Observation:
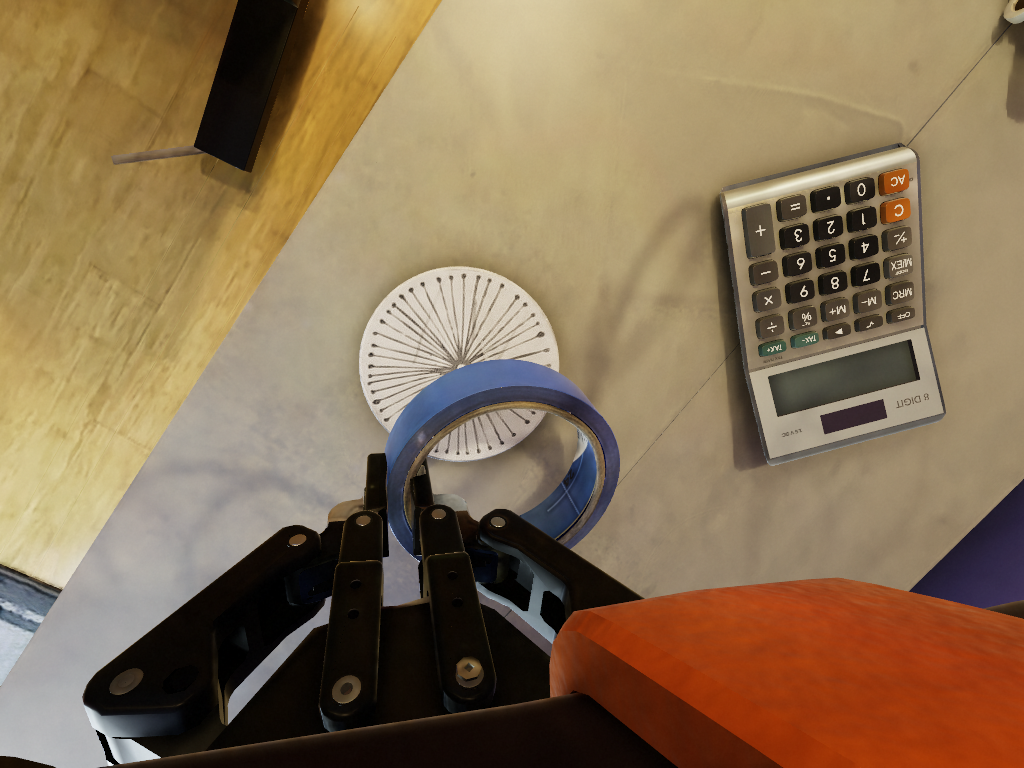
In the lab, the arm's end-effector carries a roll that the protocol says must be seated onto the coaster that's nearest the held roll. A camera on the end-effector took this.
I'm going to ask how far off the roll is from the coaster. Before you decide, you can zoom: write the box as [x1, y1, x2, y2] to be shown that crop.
[170, 90, 710, 630]
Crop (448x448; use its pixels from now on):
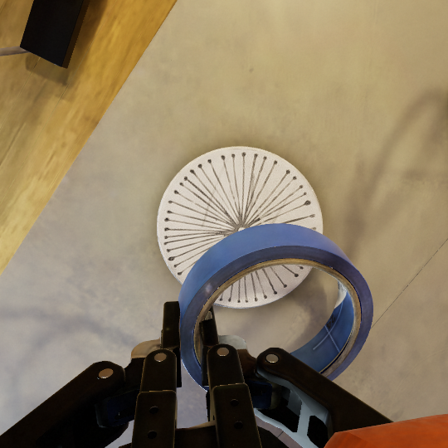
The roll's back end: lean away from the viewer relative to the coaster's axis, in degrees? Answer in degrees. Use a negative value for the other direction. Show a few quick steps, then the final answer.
Leading end at x=269, y=302
20 mm back along its center line: x=278, y=326
If it were straight, that would be at x=272, y=319
The difference has a component of 7.6 px away from the viewer
At about 1.87 px/mm, that's 7.6 / 1.87 = 4.1 mm
Its back end leans asin(4.1 / 20) = 12° that way, so its leading end points toward the viewer
=> +12
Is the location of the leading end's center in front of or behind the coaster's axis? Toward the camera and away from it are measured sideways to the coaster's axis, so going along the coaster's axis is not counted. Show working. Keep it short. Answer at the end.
Leading end at x=269, y=302, coaster at x=241, y=232
Gap along the axis ≈ 48.8 mm
Pushed straight on, it lands at x=265, y=272
Its miss has a component of 41.7 px away from the viewer
Scale that way ≈ 1.51 px/mm
Offset = 41.7 / 1.51 = 27.6 mm
=> behind
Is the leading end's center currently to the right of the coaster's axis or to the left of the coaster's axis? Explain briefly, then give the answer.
Leading end at x=269, y=302, coaster at x=241, y=232
Gap along the axis ≈ 48.8 mm
Pushed straight on, it lands at x=265, y=272
Its miss has a component of 20.7 px to the right
Scale that way ≈ 1.58 px/mm
Offset = 20.7 / 1.58 = 13.1 mm
=> right
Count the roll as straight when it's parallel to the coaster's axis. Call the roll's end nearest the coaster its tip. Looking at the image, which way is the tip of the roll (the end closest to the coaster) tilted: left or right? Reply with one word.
left
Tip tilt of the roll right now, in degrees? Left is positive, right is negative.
+8°
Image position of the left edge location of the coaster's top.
x=156, y=238
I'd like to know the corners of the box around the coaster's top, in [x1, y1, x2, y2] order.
[157, 146, 323, 308]
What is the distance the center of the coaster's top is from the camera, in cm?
25.4 cm
